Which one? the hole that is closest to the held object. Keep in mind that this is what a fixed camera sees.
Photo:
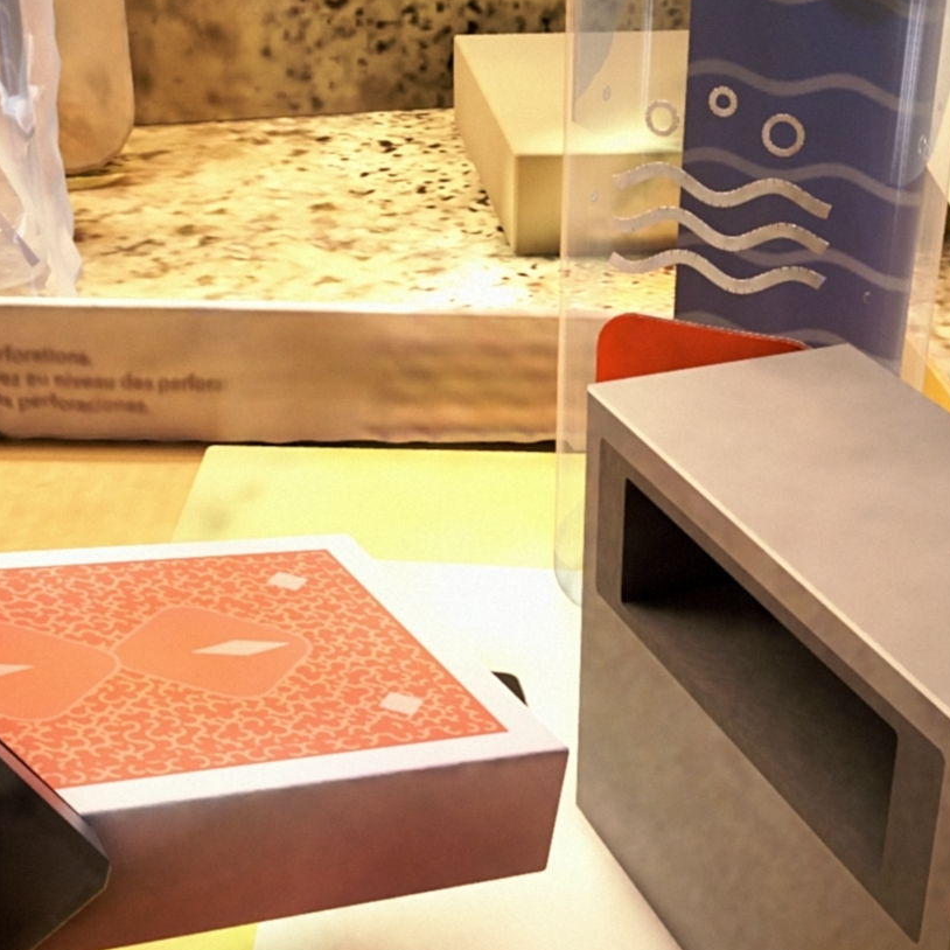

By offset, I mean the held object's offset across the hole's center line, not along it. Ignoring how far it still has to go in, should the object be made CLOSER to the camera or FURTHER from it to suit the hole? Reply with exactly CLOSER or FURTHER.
CLOSER

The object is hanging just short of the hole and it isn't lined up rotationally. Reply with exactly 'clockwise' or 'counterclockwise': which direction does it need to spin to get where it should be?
clockwise

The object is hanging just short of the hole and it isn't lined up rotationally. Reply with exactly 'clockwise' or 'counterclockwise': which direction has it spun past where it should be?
counterclockwise

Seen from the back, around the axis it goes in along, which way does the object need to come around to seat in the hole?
Clockwise

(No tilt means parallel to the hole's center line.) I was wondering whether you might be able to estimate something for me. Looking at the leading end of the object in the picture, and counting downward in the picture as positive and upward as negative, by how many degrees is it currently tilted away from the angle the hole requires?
+5°

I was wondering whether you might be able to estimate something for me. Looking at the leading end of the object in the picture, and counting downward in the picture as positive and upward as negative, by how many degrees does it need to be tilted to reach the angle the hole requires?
-5°

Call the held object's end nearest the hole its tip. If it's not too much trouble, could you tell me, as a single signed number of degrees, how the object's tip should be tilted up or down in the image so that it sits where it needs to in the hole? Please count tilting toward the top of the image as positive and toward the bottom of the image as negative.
+5°

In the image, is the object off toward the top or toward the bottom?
Top

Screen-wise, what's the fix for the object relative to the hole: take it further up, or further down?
Take it further down on the screen.

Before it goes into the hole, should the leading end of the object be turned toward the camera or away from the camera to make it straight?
toward

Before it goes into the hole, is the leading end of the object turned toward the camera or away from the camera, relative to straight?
away

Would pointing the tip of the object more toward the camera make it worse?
No
